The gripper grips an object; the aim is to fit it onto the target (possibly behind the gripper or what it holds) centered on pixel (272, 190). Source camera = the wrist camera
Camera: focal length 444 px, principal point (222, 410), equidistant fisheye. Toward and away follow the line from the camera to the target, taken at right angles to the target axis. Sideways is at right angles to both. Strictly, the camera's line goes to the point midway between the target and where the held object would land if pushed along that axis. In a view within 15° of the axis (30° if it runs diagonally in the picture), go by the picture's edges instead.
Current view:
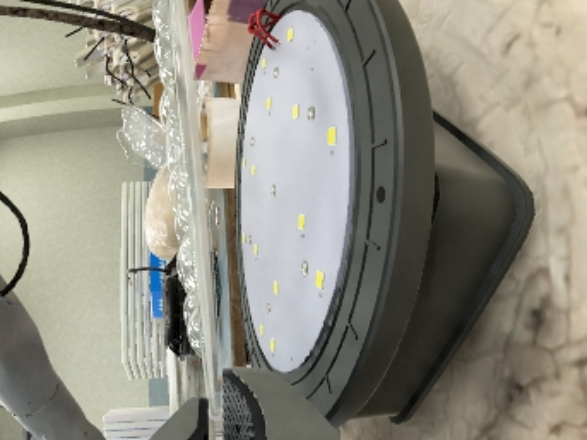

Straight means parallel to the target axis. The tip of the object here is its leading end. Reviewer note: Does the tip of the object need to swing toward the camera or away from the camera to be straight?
The tip needs to swing 3° away from the camera.

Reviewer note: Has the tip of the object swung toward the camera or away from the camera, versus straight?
The tip has swung 3° toward the camera.

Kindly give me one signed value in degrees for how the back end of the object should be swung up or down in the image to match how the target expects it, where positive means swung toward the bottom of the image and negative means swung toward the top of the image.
-6°

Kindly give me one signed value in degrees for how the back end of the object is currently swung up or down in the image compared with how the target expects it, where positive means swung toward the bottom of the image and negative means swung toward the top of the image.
+6°

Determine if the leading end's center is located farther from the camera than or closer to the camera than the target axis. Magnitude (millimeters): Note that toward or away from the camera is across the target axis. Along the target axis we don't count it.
Can't tell exactly from this view: probably between 7.0 mm closer and 5.0 mm farther. A closer look or another angle would help.
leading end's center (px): (191, 169)
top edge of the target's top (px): (276, 20)
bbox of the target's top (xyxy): [239, 10, 346, 372]
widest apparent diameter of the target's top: 363 px
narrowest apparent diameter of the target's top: 106 px
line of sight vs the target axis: 76°
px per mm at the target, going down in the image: 2.3
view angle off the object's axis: 89°
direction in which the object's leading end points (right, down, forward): [0.99, -0.12, 0.03]
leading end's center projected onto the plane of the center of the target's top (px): (274, 171)
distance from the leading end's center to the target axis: 8.8 mm
